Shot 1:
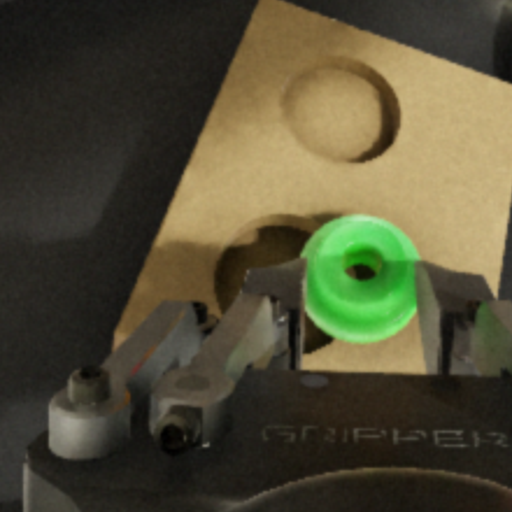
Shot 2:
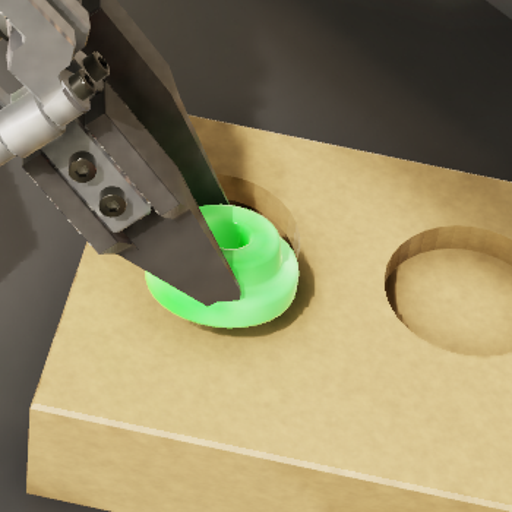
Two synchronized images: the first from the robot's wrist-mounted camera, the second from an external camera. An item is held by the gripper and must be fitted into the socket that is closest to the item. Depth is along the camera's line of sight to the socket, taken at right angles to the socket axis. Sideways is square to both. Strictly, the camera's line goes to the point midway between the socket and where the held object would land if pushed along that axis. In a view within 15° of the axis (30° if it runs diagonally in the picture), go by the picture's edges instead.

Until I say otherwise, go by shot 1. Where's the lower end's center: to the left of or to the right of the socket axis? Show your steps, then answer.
Lower end at (359, 281), socket at (286, 281)
Gap along the axis ≈ 5.4 mm
Pushed straight in, it lands at (354, 288)
Its miss has a component of 62.2 px to the right
Scale that way ≈ 3.78 px/mm
Offset = 62.2 / 3.78 = 16.5 mm
So: Right
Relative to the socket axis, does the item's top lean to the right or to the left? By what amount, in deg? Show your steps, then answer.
Lower end at (359, 281)
10 mm back along its center line: (361, 265)
If it were straight, that would be at (369, 267)
The difference has a component of 8.1 px to the left
At about 3.97 px/mm, that's 8.1 / 3.97 = 2.0 mm
Its top leans asin(2.0 / 10) = 12° that way, so its lower end points to the right
So: Left, 12°
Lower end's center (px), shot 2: (220, 282)
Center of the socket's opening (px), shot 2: (214, 235)
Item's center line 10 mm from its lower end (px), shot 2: (225, 245)
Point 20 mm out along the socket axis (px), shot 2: (222, 173)
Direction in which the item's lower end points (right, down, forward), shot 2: [-0.14, 0.83, 0.54]
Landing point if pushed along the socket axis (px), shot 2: (218, 299)
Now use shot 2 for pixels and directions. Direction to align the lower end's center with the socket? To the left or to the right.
Left
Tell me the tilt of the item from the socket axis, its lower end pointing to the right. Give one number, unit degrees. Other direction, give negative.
-1
